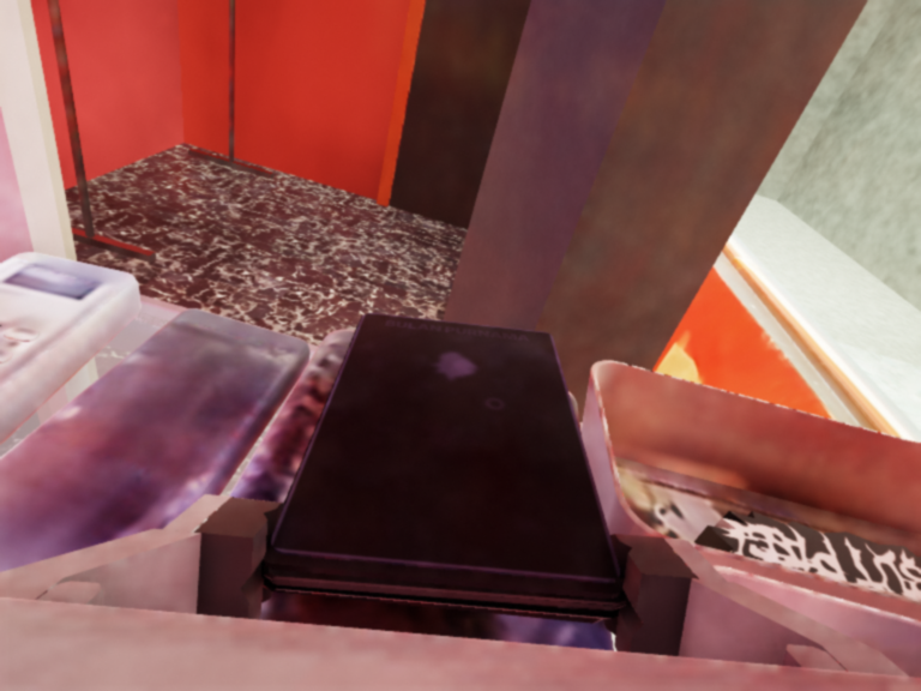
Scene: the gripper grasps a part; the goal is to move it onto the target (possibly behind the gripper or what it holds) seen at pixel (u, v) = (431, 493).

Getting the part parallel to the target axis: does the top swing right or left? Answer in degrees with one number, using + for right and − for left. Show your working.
Bottom at (448, 437)
10 mm back along its center line: (452, 407)
If it were straight, that would be at (458, 410)
The difference has a component of 5.9 px left
At about 3.95 px/mm, that's 5.9 / 3.95 = 1.5 mm
Its top leans asin(1.5 / 10) = 9° that way, so its bottom points right
Final answer: 9

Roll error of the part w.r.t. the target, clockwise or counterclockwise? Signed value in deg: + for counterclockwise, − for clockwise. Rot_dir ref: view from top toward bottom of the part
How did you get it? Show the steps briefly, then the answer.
Across its bottom, its midline runs from (320, 425) to (574, 449)
Matched to the target, that would run from (323, 419) to (575, 456)
So it's rolled about 4° counterclockwise
Final answer: 4

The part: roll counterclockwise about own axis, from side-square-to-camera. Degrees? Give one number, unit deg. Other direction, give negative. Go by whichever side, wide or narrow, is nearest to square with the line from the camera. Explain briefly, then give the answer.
Across its bottom, its midline runs from (320, 425) to (574, 449)
Square to the camera, that would run from (322, 421) to (575, 454)
So it's rolled about 3° counterclockwise
Final answer: 3

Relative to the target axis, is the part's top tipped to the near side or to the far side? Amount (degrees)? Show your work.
Bottom at (448, 437)
10 mm back along its center line: (452, 407)
If it were straight, that would be at (458, 410)
The difference has a component of 1.2 px to the far side
At about 2.55 px/mm, that's 1.2 / 2.55 = 0.5 mm
Its top leans asin(0.5 / 10) = 3° that way, so its bottom points to the near side
Final answer: 3 deg to the far side
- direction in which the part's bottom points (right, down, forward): [-0.11, 0.86, 0.49]
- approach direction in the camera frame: [-0.25, 0.80, 0.55]
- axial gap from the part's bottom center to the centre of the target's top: 23.2 mm
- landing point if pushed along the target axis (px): (429, 494)
